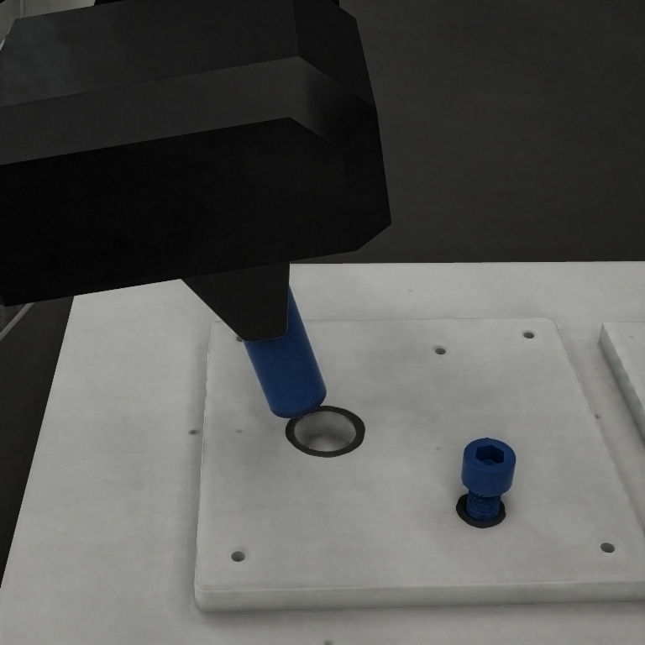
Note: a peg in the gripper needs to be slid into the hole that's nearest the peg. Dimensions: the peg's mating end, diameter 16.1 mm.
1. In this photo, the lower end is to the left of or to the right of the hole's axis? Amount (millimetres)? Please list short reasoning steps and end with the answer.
Lower end at [298, 398], hole at [325, 430]
Gap along the axis ≈ 13.0 mm
Pushed straight in, it lands at [297, 436]
Its miss has a component of 27.4 px to the left
Scale that way ≈ 3.63 px/mm
Offset = 27.4 / 3.63 = 7.5 mm
=> 7.5 mm left

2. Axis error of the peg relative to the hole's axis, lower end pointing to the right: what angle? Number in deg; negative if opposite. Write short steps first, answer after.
Lower end at [298, 398]
20 mm back along its center line: [276, 341]
If it were straight, that would be at [299, 337]
The difference has a component of 22.1 px to the left
At about 3.89 px/mm, that's 22.1 / 3.89 = 5.7 mm
Its back end leans asin(5.7 / 20) = 17° that way, so its lower end points to the right
=> 17

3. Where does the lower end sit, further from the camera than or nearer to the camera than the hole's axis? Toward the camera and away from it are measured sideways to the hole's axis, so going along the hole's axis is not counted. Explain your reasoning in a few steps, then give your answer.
Lower end at [298, 398], hole at [325, 430]
Gap along the axis ≈ 13.0 mm
Pushed straight in, it lands at [297, 436]
Its miss has a component of 5.8 px nearer to the camera
Scale that way ≈ 2.36 px/mm
Offset = 5.8 / 2.36 = 2.5 mm
=> Nearer

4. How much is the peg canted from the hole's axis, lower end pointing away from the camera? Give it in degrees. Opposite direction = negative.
2

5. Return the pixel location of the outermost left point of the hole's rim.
[294, 430]

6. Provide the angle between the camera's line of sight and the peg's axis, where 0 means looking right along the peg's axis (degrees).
51

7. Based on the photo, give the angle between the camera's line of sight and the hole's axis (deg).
50

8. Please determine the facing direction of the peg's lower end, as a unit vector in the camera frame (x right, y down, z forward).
[0.26, 0.78, 0.58]

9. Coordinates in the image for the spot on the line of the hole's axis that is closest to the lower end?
[326, 393]

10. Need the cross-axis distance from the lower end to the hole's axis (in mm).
7.9
